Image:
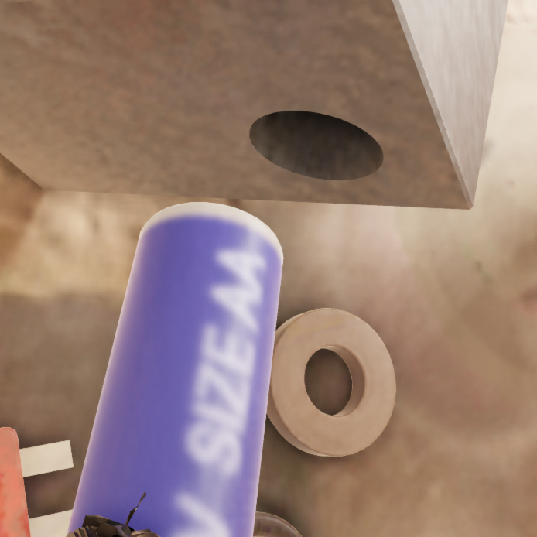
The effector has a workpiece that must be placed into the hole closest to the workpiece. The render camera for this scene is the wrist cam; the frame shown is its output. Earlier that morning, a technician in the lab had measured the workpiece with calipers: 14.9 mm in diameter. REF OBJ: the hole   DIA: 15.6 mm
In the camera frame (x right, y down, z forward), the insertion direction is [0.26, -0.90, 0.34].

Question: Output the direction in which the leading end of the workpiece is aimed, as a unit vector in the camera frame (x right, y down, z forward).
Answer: [0.15, -0.78, 0.61]

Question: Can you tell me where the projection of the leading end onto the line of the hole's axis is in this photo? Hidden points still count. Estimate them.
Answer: (284, 270)

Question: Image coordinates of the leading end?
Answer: (213, 235)

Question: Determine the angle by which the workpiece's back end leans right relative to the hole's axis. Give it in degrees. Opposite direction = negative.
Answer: +5

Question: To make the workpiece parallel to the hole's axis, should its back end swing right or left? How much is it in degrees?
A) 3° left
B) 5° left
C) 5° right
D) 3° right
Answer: B

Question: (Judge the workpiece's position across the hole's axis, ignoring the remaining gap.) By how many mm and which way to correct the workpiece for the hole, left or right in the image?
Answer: 8.3 mm right

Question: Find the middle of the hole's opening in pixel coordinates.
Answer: (315, 147)

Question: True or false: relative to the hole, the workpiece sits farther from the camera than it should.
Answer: False

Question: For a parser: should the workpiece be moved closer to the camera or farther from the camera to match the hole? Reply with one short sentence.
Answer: It should be moved farther from the camera.

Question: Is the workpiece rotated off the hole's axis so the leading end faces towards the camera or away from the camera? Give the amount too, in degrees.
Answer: Away, 17°

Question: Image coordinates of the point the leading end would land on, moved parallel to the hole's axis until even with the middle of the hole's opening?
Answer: (248, 109)

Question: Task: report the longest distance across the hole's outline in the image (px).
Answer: 136 px

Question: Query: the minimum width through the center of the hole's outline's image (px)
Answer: 64 px
